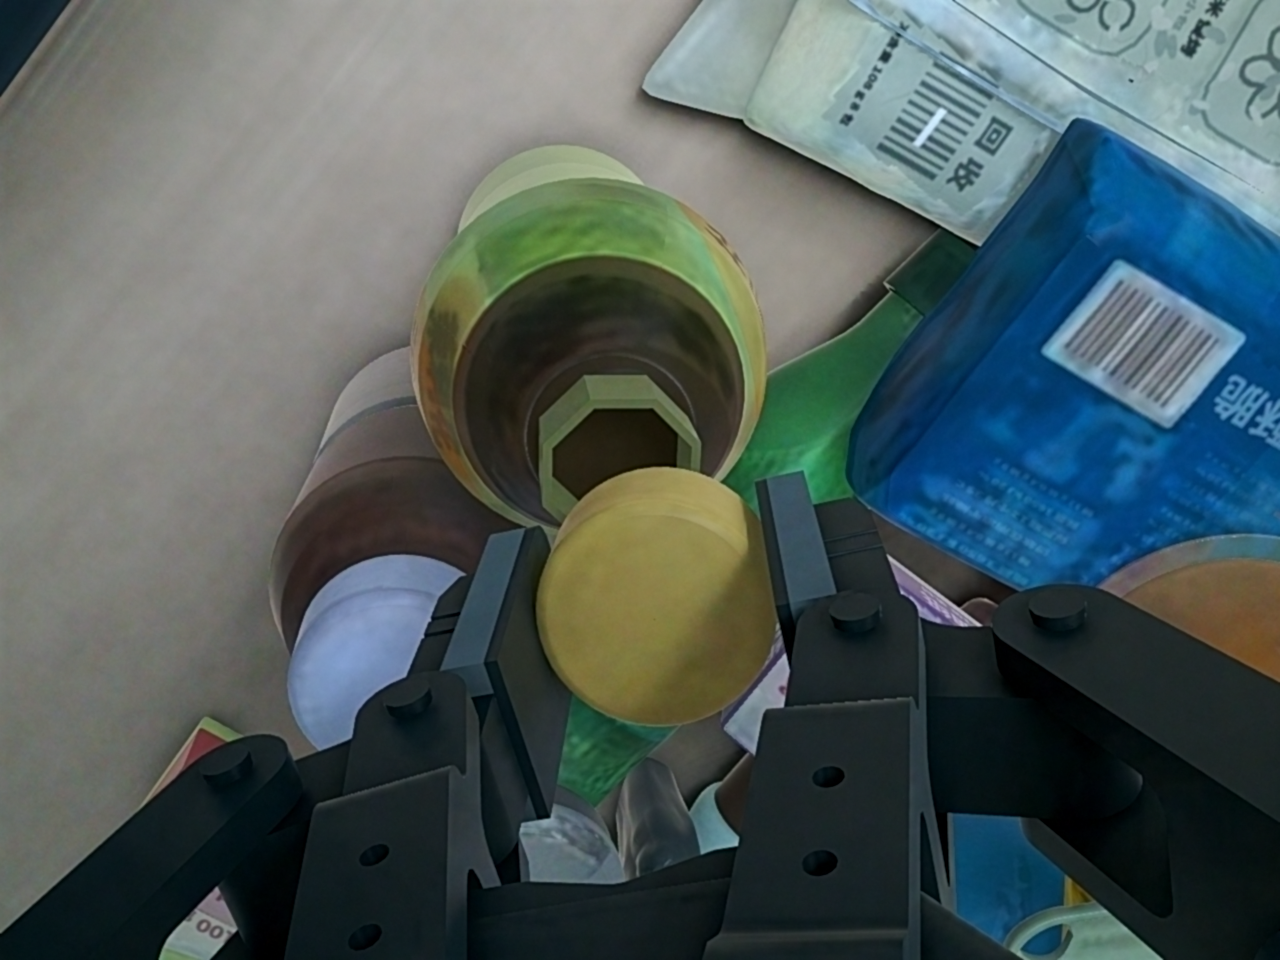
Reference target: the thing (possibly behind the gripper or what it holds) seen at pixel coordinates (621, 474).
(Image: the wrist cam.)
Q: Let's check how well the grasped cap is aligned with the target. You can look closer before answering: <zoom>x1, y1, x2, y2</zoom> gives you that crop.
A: <zoom>430, 290, 850, 710</zoom>
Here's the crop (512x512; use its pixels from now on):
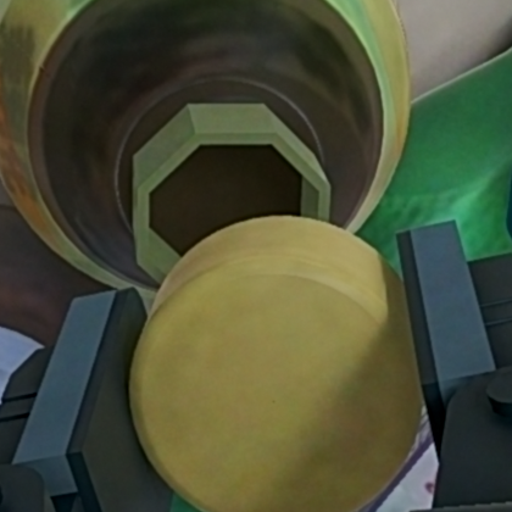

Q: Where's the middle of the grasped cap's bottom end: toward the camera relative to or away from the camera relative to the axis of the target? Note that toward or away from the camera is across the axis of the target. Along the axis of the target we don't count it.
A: Away

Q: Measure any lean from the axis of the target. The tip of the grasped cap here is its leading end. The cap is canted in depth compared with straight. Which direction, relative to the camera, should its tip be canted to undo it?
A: Toward the camera

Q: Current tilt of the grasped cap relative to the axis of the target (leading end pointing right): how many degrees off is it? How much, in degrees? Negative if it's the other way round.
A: 9

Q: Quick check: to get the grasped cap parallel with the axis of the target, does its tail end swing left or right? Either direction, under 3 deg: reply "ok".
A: Right
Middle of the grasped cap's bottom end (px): (284, 345)
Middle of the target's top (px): (233, 225)
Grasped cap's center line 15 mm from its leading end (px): (276, 394)
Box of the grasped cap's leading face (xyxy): [148, 212, 422, 472]
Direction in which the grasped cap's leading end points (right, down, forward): [0.08, -0.26, 0.96]

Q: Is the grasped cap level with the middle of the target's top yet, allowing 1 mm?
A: No
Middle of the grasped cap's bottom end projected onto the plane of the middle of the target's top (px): (262, 276)
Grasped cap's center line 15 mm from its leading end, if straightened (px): (304, 408)
